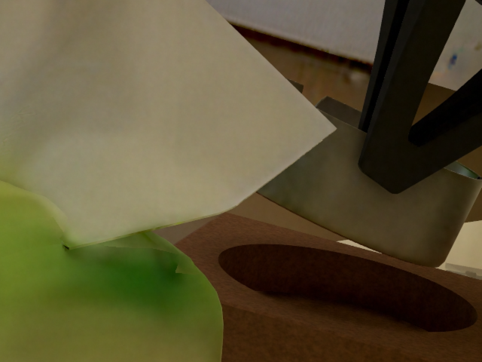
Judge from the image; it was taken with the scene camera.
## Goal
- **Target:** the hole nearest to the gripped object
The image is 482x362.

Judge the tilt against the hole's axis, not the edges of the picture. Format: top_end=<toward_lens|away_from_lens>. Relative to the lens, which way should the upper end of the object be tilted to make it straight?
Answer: top_end=toward_lens

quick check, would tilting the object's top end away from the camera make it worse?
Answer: yes

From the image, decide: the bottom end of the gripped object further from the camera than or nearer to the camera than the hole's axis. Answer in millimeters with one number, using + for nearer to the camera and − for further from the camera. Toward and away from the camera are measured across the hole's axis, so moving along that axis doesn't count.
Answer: -1.4

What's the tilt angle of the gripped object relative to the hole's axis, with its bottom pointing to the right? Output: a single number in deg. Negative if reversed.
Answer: -13

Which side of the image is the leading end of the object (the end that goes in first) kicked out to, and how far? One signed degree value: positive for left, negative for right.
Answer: 13°
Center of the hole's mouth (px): (347, 285)
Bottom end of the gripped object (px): (322, 209)
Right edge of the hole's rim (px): (477, 315)
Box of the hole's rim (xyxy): [218, 244, 477, 332]
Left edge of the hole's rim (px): (218, 255)
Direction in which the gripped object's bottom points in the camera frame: [-0.43, 0.89, 0.13]
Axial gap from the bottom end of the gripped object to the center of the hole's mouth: 21.3 mm
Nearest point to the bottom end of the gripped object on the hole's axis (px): (362, 220)
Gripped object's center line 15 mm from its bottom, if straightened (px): (332, 163)
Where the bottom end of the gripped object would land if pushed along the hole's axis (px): (307, 275)
